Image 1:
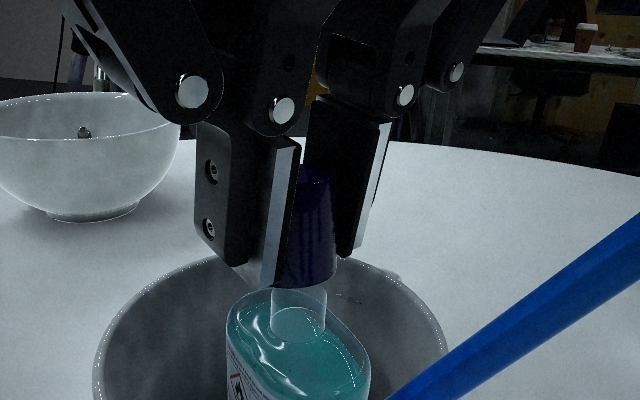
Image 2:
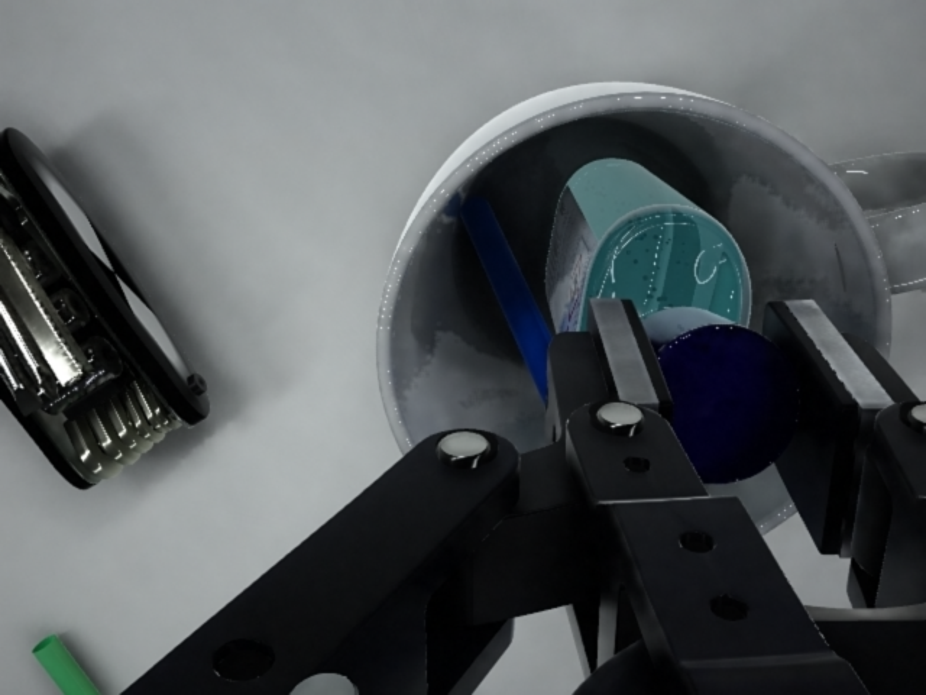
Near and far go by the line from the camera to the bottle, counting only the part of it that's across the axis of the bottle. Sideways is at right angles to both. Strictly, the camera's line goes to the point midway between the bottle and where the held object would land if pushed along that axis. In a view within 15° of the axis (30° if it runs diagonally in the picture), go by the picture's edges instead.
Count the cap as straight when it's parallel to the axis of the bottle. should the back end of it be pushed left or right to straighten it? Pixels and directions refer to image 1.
right
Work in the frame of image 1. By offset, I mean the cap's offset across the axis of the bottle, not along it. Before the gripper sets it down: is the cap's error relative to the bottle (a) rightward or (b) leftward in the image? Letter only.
b
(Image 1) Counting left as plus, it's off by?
1.9 mm
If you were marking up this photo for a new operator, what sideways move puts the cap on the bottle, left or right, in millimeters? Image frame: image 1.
Right, 1.9 mm
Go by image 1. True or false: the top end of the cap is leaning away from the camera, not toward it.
True
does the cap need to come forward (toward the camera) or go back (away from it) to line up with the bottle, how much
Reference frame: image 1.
forward, 0.8 mm
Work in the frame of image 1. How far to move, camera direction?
0.8 mm toward the camera.
